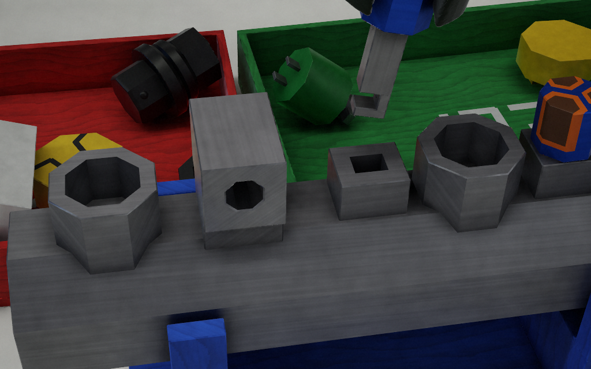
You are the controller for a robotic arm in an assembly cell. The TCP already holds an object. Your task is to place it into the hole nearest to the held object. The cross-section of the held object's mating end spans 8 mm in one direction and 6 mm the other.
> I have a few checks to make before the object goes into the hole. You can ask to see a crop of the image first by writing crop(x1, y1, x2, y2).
crop(260, 0, 470, 210)
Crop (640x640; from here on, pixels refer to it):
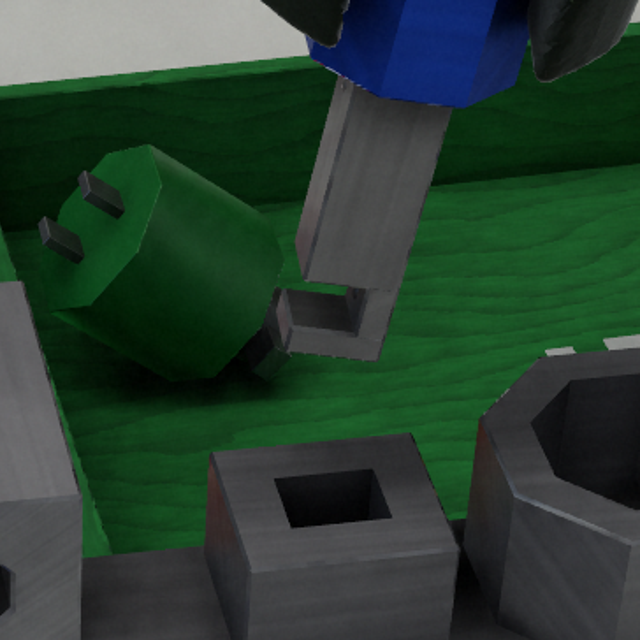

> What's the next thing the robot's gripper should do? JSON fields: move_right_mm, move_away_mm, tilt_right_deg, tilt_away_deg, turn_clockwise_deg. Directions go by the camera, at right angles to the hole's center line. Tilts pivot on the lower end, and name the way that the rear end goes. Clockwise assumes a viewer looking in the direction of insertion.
{"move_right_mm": 1.6, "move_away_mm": -3.0, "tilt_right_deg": -9, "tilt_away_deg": -4, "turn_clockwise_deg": -7}
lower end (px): (326, 338)
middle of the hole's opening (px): (332, 498)
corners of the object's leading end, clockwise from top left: (274, 312), (368, 323), (378, 364), (283, 353)
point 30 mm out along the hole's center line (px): (359, 198)
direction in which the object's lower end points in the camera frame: [-0.18, 0.78, 0.60]
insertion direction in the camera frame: [-0.02, 0.76, 0.65]
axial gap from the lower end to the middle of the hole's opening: 14.3 mm
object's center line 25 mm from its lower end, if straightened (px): (348, 72)
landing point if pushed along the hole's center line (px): (315, 474)
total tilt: 10°
